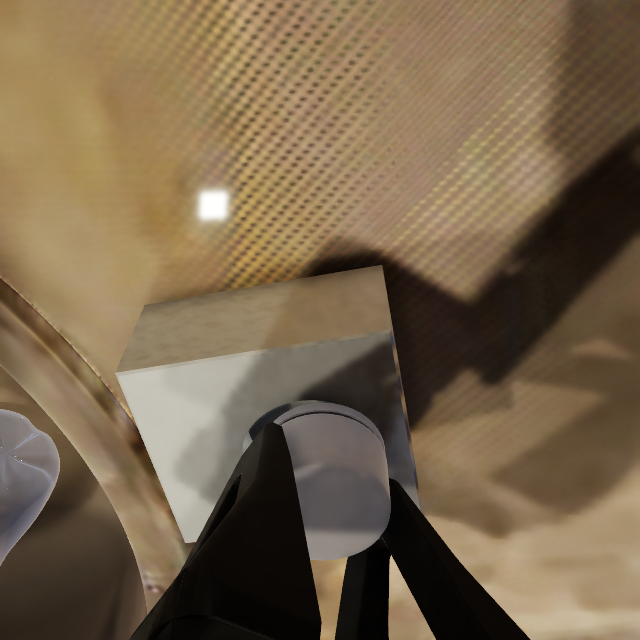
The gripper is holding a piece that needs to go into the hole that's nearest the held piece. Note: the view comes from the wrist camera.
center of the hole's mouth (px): (311, 456)
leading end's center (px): (323, 451)
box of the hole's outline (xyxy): [242, 400, 381, 506]
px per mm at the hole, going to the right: 3.9
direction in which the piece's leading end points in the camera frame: [0.02, -0.51, 0.86]
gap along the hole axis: 2.4 mm
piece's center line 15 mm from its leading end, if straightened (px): (322, 495)
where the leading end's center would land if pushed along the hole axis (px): (323, 445)

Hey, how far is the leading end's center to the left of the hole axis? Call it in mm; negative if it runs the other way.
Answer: -2.8

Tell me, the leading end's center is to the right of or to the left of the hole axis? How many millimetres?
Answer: right, 2.8 mm

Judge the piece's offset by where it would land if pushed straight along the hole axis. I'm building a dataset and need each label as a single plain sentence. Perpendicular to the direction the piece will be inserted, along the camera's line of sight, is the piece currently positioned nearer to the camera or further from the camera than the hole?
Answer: It is positioned nearer to the camera.

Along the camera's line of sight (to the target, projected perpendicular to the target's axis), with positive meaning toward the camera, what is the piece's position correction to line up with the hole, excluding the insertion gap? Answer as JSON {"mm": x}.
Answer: {"mm": -3.6}
